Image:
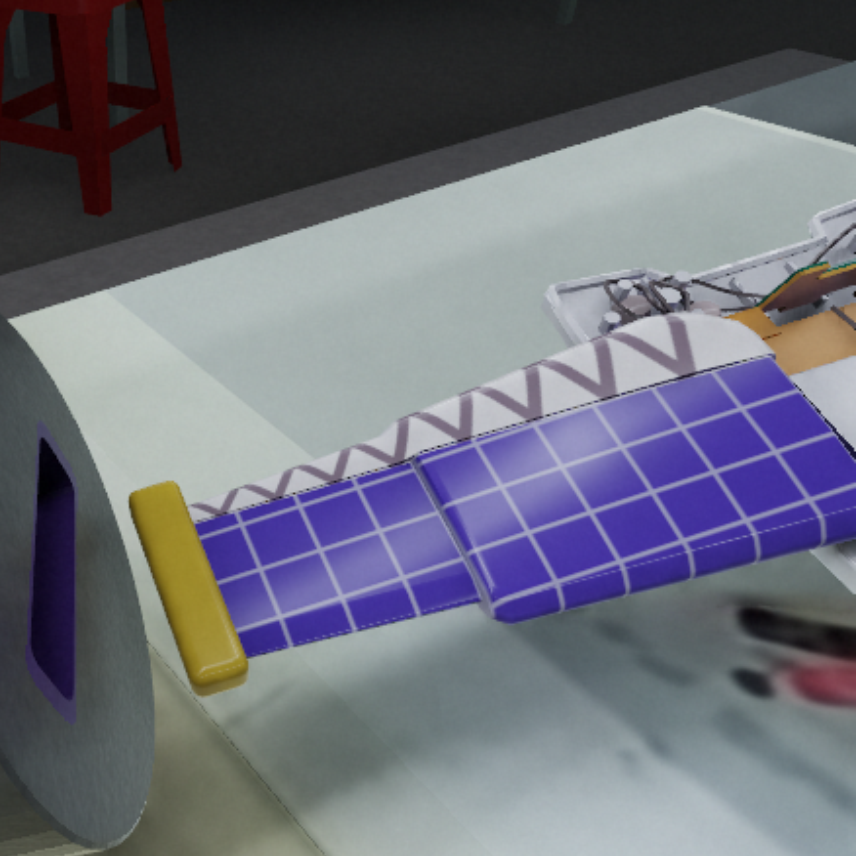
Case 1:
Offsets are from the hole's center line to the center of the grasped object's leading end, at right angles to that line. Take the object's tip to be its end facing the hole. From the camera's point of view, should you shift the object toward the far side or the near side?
The near side
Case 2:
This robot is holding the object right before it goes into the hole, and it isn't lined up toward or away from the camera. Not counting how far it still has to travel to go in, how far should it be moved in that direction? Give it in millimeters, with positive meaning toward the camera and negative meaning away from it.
+27.0 mm
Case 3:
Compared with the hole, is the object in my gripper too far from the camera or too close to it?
It's too far from the camera.
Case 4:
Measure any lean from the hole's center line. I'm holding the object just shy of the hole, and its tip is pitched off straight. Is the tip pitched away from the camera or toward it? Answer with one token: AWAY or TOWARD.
TOWARD
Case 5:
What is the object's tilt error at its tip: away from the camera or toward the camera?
The tip is off by 17.5° toward the camera.
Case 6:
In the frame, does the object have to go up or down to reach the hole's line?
It has to go up in the frame.
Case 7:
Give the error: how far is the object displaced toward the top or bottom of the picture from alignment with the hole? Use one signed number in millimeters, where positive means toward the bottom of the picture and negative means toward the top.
+10.1 mm
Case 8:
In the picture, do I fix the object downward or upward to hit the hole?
Fix it upward in the picture.
